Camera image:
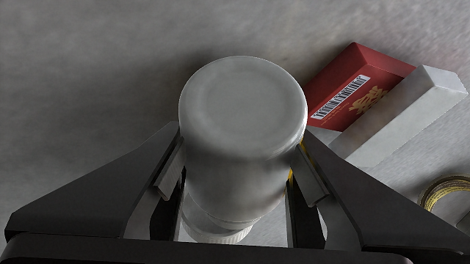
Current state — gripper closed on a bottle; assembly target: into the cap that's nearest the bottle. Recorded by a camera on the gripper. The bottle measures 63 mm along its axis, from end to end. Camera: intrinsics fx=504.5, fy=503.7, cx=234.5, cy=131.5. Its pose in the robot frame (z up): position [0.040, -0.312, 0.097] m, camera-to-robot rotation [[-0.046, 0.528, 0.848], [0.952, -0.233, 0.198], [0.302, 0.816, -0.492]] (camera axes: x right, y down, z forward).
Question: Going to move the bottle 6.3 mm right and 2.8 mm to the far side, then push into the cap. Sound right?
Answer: Not yet. That move goes the wrong way. Shift the bottle 6.3 mm left and 2.8 mm to the far side. Then push it straight in.

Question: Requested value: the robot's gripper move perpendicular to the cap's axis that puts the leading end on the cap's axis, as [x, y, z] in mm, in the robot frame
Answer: [0.0, -4.8, -4.9]

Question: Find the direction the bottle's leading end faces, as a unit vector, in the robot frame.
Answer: [1.00, 0.00, 0.01]

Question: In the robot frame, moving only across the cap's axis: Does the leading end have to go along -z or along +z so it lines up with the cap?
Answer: -z
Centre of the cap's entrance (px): (218, 197)
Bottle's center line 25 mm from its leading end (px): (237, 167)
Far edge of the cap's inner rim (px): (221, 164)
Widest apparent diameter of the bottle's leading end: 65 px
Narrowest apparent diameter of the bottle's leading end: 59 px
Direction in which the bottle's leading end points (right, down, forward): [-0.04, 0.54, 0.84]
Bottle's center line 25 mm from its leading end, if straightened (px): (237, 168)
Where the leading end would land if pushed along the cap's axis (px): (233, 205)
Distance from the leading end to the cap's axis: 6.9 mm
